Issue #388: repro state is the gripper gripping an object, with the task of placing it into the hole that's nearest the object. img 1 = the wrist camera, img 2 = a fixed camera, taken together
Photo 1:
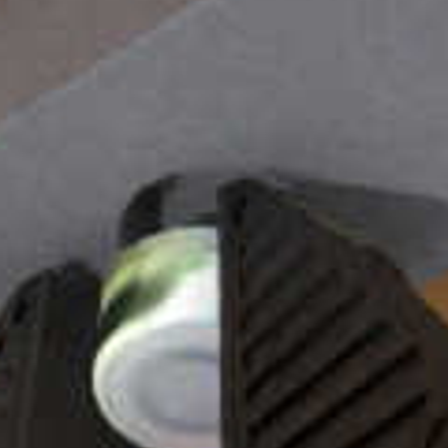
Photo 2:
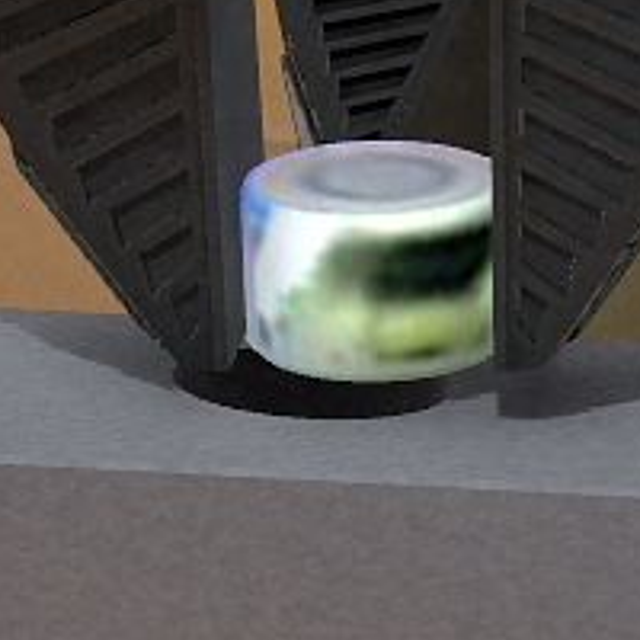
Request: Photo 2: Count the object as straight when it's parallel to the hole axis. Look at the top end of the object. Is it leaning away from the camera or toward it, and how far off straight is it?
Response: Toward the camera, 4 degrees
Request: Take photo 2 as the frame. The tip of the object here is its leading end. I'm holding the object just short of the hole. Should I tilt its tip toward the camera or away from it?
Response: Toward the camera.
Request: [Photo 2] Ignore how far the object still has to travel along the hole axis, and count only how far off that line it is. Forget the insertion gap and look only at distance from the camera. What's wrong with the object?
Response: Too far from the camera.
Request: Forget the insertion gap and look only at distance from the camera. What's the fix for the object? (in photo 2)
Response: Move it toward the camera.
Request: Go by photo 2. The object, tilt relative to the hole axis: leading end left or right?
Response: right
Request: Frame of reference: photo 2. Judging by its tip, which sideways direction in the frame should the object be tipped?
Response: Left
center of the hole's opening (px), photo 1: (223, 239)
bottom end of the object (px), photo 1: (203, 294)
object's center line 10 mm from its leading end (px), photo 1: (201, 359)
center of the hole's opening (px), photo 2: (311, 382)
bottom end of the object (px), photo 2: (379, 342)
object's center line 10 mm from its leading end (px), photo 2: (376, 231)
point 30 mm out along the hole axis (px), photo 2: (330, 38)
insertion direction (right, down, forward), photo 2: [-0.06, 0.97, 0.22]
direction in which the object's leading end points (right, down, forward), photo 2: [0.02, 0.96, 0.29]
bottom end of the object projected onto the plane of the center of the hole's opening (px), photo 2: (377, 375)
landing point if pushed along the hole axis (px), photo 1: (205, 274)
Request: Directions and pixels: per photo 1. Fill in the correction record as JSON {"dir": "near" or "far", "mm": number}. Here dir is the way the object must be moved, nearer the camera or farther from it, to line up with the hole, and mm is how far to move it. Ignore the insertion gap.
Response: {"dir": "near", "mm": 6.4}
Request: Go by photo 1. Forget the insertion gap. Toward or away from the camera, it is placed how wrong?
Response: Too far away from the camera
